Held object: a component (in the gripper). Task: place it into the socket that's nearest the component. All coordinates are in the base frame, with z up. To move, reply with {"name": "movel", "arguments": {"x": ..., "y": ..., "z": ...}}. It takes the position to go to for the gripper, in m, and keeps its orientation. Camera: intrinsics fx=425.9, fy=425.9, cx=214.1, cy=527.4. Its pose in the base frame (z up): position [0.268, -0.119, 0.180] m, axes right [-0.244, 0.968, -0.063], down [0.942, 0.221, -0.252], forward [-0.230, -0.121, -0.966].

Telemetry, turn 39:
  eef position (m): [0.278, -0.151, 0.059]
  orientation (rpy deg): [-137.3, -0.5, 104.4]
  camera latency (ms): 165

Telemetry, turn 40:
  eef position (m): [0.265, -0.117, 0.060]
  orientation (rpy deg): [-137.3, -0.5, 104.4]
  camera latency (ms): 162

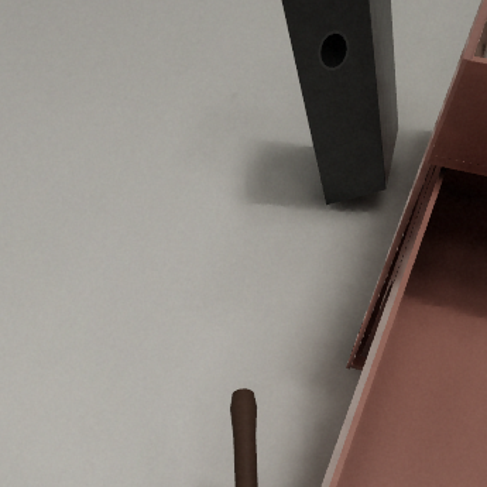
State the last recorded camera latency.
162 ms

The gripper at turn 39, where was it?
[0.278, -0.151, 0.059]
